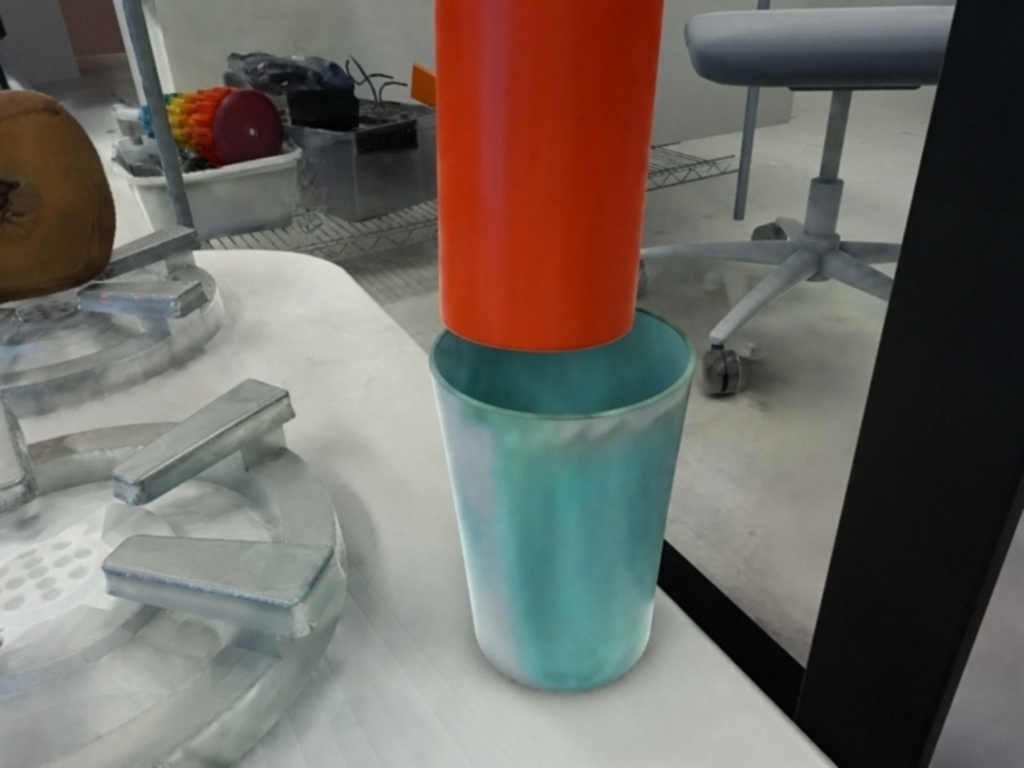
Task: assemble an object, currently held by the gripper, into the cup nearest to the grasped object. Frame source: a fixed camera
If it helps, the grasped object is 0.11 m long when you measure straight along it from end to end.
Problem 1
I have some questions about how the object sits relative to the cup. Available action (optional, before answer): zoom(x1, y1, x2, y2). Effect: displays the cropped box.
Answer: zoom(230, 0, 850, 620)
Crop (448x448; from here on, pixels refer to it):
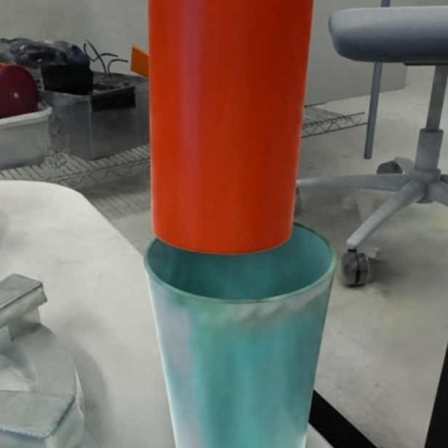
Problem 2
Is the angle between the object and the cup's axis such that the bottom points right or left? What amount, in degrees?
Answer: Left, 3°
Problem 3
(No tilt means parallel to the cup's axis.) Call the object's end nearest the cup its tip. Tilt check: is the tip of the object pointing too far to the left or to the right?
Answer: left
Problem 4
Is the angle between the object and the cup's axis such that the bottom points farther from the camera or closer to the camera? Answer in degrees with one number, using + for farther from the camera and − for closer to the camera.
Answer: -7
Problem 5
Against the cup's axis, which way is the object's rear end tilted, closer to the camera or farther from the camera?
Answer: Farther
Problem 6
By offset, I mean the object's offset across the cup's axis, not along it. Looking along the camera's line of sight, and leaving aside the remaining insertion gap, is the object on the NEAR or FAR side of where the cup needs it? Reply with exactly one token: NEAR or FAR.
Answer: FAR
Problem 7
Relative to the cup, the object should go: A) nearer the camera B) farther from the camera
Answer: A
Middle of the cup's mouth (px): (238, 251)
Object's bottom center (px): (221, 231)
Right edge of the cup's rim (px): (331, 249)
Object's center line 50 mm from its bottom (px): (230, 5)
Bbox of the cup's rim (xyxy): [148, 215, 331, 299]
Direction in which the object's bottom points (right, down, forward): [-0.02, 0.92, 0.39]
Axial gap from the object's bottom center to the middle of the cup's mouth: 4.6 mm
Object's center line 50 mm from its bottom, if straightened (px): (216, 5)
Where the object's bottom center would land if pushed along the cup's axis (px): (221, 248)
